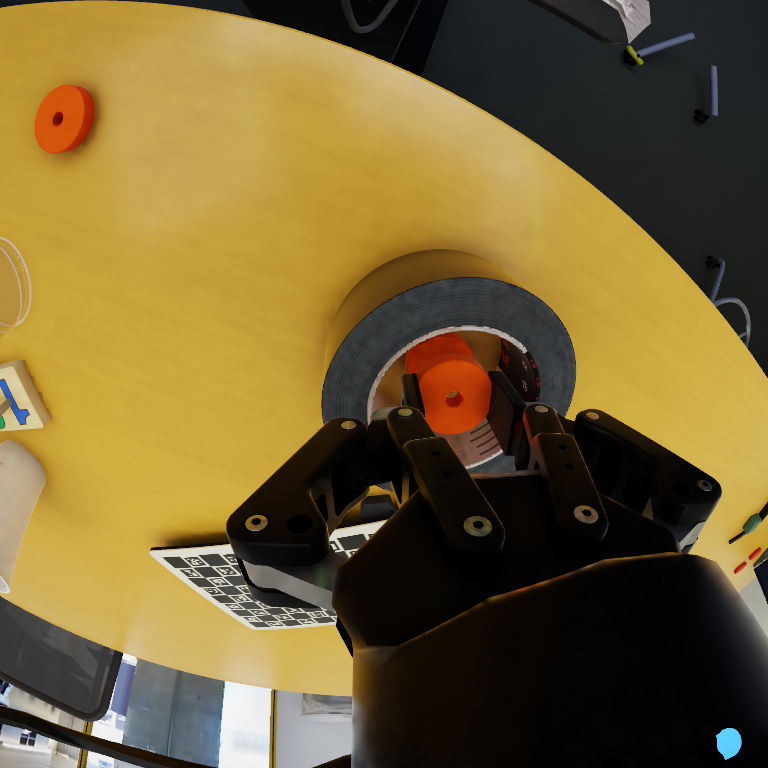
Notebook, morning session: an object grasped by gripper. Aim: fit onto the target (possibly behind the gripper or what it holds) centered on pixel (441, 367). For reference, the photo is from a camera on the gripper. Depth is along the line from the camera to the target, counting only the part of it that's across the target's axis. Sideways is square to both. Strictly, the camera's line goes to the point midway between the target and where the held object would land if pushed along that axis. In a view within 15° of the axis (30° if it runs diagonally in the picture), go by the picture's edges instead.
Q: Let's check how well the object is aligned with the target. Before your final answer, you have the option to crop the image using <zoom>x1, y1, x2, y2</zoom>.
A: <zoom>360, 260, 530, 430</zoom>
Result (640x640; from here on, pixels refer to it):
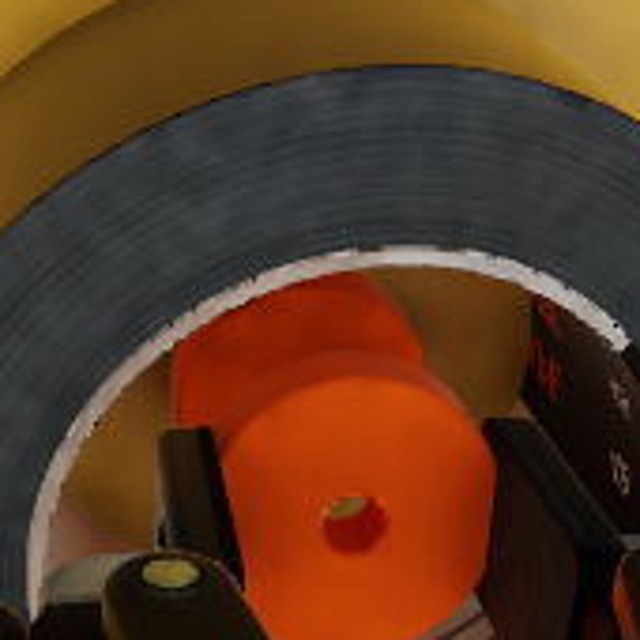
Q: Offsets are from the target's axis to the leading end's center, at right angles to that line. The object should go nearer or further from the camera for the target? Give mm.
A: Further, 5.2 mm.
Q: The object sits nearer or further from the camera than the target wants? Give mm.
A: Nearer, 5.2 mm.
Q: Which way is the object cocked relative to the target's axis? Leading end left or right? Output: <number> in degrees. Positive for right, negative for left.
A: 0
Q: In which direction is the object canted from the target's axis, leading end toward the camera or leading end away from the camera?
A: away
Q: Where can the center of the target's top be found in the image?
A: (306, 405)
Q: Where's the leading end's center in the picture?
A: (339, 489)
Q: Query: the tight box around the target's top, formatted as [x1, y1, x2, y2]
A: [178, 289, 429, 513]
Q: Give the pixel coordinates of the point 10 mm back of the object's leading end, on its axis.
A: (354, 526)
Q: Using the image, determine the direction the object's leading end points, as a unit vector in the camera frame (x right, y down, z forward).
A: [-0.01, -0.41, 0.91]
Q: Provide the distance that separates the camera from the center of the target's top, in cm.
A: 20.2 cm
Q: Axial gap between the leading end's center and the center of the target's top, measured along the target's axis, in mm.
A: 28.0 mm
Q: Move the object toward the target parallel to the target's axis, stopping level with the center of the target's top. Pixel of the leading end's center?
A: (292, 377)
